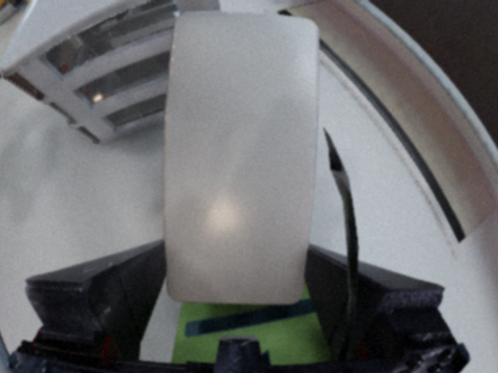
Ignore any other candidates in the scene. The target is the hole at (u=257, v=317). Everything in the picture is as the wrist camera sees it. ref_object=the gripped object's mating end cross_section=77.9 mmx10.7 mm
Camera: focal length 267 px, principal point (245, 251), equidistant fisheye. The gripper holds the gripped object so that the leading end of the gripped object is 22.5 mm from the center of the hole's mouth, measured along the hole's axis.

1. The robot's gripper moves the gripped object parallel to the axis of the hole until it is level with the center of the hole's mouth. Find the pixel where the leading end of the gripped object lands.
(243, 328)
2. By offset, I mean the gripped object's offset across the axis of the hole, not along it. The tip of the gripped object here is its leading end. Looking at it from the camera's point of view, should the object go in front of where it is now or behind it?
behind
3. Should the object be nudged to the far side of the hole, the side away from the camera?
Yes
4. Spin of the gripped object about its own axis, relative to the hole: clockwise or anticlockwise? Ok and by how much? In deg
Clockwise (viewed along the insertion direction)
1° clockwise
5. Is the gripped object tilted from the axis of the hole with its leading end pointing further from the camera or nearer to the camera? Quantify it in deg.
10° nearer
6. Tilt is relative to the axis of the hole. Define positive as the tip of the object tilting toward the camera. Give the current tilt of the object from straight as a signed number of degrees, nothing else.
10
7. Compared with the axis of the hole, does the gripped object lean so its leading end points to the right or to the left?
Left
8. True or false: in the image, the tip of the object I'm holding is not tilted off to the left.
False
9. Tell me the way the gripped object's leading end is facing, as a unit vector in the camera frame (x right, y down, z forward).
[-0.04, 0.95, 0.29]
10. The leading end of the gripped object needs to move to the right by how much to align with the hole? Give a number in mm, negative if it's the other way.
10.6
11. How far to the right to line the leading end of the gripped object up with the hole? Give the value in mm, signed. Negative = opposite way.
10.6
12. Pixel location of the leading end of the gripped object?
(235, 301)
